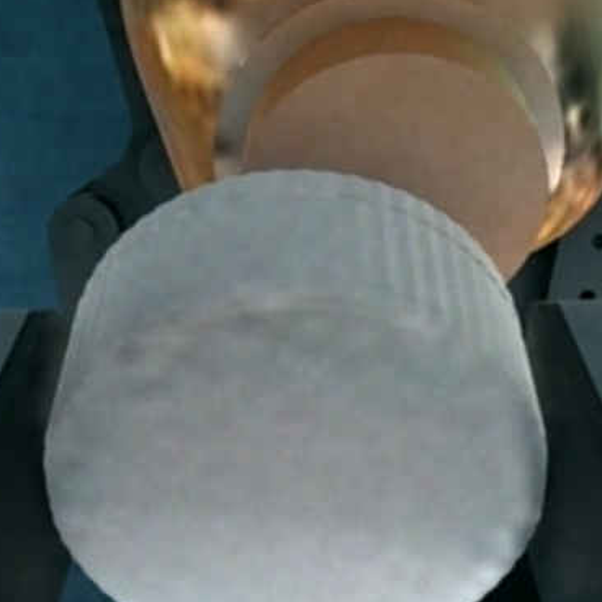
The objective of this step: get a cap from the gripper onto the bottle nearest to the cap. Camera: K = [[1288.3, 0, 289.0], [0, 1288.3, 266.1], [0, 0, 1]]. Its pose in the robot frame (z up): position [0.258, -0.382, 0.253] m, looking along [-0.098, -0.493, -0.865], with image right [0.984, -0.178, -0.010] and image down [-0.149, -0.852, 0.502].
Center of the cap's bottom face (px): (296, 361)
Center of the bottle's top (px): (391, 200)
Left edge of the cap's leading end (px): (75, 373)
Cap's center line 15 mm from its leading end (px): (295, 482)
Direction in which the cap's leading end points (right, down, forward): [0.01, -0.56, 0.83]
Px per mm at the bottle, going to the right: 9.8
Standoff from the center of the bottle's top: 25.1 mm
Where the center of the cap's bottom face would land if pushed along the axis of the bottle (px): (297, 224)
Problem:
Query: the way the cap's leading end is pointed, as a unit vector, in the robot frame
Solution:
[0.01, 0.07, -1.00]
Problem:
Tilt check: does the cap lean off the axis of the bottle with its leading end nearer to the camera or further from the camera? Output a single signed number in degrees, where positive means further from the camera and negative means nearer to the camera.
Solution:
-4
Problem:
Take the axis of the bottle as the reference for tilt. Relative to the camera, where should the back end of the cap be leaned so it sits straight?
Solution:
Toward the camera
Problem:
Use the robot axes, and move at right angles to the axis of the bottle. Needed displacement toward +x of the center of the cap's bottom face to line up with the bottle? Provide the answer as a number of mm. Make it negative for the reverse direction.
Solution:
10.0
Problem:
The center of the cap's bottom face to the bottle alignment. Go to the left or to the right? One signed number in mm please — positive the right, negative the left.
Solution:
9.8
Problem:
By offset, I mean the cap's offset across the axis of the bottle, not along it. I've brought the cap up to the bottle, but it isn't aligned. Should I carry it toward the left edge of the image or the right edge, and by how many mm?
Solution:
The right edge, 9.8 mm
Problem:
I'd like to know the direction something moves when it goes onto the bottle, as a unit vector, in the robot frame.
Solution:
[0.00, 0.00, -1.00]
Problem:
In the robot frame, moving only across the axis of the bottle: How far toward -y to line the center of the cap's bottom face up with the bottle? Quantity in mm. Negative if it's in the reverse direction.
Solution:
-1.0
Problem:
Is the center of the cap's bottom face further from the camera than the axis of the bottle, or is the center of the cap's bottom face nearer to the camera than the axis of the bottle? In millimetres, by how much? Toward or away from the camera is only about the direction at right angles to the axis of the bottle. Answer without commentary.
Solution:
Further, 2.1 mm
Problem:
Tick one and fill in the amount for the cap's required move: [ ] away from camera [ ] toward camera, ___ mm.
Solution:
Toward camera, 2.1 mm
